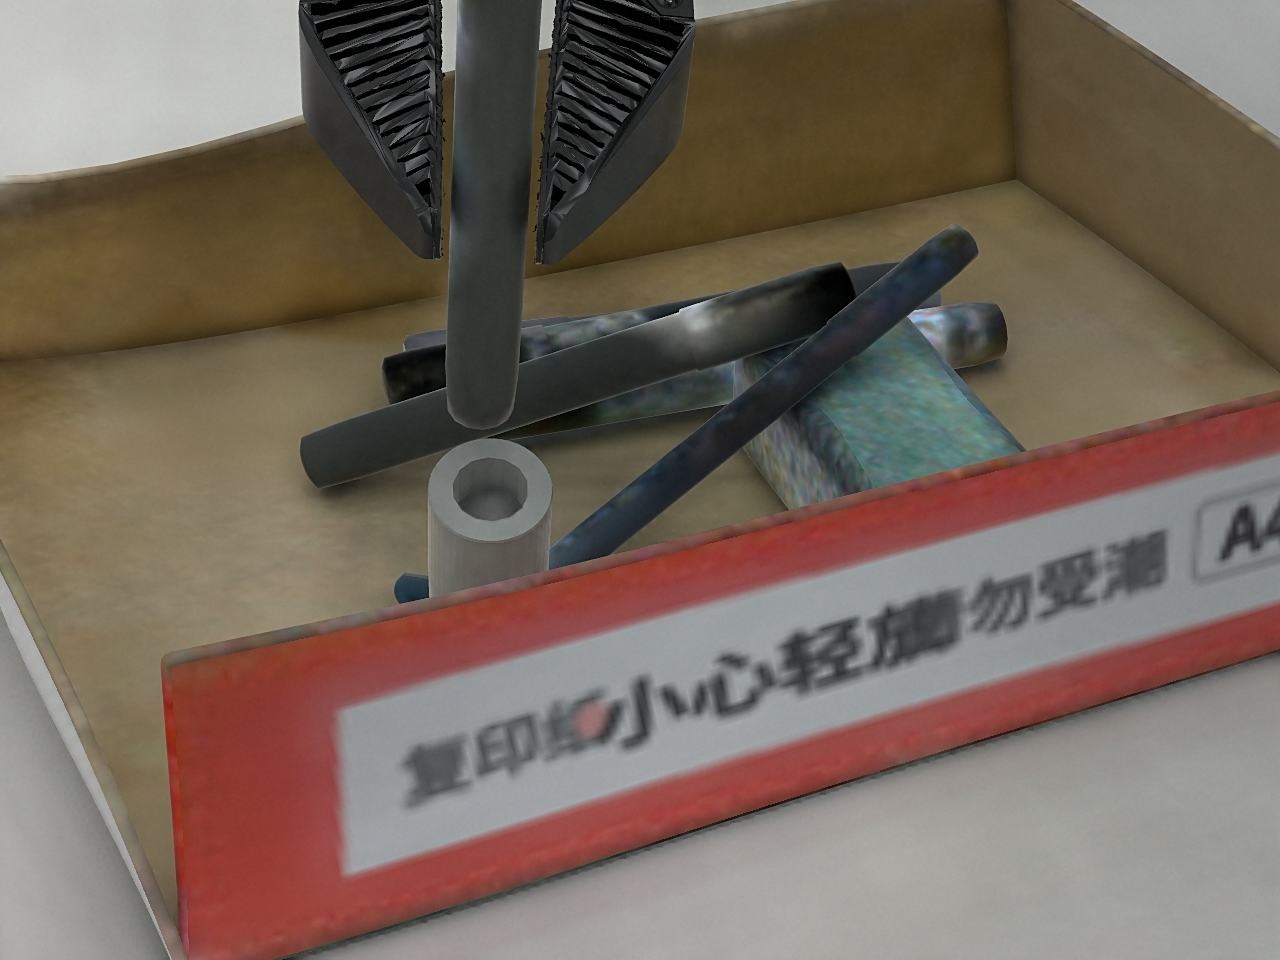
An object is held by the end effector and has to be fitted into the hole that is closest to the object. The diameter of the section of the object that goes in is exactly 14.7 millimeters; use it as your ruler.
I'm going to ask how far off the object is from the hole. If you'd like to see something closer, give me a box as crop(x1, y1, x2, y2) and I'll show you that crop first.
crop(280, 160, 700, 580)
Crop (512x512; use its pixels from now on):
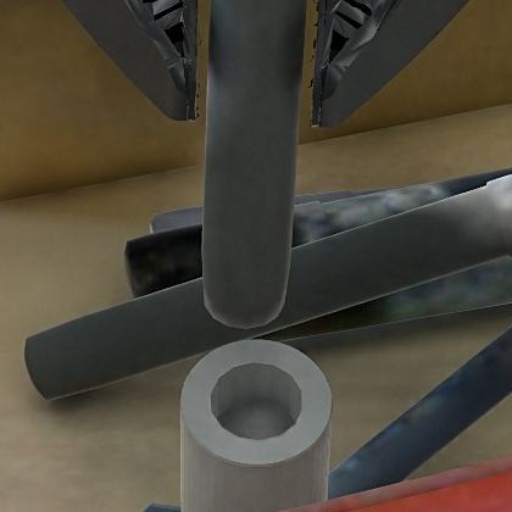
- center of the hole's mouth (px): (256, 401)
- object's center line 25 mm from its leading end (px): (248, 201)
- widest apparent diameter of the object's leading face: 80 px
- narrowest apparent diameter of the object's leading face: 60 px
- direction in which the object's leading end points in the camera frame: [-0.08, 0.64, 0.76]
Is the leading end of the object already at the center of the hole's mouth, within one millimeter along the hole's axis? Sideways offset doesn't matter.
no
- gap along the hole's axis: 19.6 mm
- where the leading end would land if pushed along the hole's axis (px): (242, 370)
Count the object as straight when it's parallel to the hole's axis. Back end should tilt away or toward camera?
toward
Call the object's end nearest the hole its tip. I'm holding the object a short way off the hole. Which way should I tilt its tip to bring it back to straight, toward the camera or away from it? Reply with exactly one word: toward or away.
away
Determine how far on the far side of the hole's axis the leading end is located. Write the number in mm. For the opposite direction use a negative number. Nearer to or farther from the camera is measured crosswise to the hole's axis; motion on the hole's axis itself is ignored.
6.3
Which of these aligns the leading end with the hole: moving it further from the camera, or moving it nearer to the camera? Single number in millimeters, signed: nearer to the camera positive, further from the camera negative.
6.3
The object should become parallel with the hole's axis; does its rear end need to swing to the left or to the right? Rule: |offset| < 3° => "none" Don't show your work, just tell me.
none
